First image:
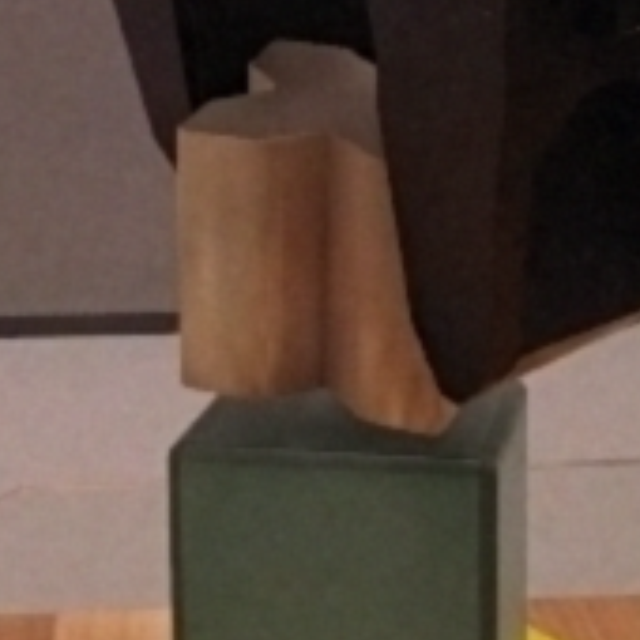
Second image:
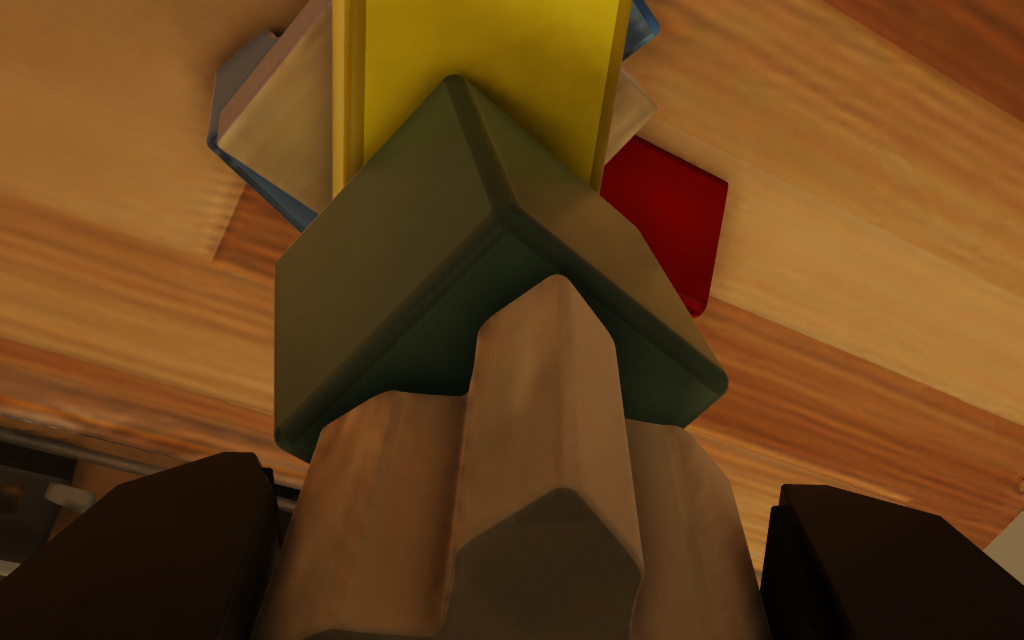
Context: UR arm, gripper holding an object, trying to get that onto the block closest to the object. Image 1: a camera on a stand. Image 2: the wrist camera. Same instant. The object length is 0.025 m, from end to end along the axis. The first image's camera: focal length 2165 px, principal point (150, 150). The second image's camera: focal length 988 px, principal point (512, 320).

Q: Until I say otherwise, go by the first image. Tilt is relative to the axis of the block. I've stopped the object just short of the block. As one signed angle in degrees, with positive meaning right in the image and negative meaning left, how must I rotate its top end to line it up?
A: -2°

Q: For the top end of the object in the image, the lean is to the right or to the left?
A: right

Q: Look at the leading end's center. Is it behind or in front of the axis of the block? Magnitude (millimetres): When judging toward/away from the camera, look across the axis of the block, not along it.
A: 0 mm

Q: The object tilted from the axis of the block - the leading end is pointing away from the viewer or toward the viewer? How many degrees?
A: 14 degrees away

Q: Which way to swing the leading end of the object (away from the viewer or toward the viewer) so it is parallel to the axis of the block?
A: toward

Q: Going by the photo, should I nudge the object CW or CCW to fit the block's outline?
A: Nudge it 9° CCW.

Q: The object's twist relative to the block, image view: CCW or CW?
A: CW

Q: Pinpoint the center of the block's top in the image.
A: (355, 407)

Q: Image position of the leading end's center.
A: (352, 351)

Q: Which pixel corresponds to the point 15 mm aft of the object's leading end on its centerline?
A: (355, 203)

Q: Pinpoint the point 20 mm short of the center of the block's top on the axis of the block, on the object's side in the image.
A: (353, 194)

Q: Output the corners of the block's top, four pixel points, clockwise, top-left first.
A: (236, 360), (528, 373), (497, 462), (163, 444)

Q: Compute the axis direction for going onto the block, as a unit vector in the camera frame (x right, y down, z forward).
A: [0.02, 0.99, 0.16]

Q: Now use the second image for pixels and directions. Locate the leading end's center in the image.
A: (525, 458)

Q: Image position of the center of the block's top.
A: (512, 419)

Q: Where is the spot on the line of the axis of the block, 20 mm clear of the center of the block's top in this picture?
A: (566, 604)

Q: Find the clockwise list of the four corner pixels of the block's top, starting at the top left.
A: (507, 205), (741, 391), (516, 580), (265, 450)

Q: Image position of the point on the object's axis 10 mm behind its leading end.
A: (523, 541)

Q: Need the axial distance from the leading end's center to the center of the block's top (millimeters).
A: 5

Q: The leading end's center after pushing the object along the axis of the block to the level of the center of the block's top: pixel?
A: (513, 417)

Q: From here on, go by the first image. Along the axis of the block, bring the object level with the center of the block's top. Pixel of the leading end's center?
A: (352, 407)

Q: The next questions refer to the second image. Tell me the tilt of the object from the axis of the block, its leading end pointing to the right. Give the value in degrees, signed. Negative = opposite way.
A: 11

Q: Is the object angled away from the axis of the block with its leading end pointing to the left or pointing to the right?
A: right

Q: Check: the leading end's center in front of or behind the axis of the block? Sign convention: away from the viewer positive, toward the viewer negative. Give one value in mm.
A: 0
